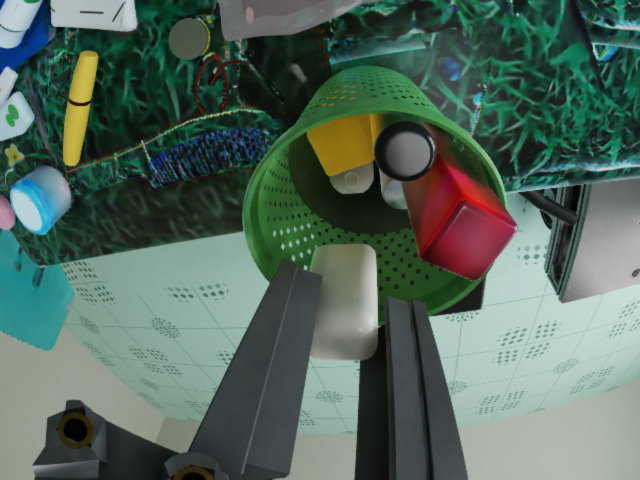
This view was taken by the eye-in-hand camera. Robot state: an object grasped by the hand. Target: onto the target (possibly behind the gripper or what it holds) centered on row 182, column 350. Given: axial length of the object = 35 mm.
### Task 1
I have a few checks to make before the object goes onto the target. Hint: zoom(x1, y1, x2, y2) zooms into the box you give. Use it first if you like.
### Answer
zoom(230, 170, 460, 400)
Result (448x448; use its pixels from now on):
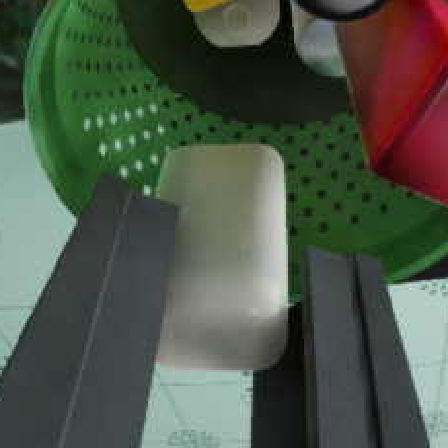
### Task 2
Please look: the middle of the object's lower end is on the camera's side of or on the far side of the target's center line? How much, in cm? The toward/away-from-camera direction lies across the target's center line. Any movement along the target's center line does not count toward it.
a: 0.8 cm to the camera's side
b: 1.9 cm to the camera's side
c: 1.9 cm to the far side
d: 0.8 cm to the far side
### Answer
d
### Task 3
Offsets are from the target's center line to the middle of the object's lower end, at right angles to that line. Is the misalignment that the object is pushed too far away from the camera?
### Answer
Yes
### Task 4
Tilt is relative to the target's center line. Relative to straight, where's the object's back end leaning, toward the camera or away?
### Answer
It's leaning toward the camera.
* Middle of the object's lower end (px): (224, 190)
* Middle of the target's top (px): (235, 24)
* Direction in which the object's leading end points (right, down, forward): [0.11, -0.55, 0.83]
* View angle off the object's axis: 38.2°
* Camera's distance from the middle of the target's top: 15.0 cm
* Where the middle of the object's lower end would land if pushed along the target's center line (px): (234, 53)
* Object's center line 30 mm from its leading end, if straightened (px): (213, 327)
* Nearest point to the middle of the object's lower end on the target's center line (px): (225, 156)
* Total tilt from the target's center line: 4.5°
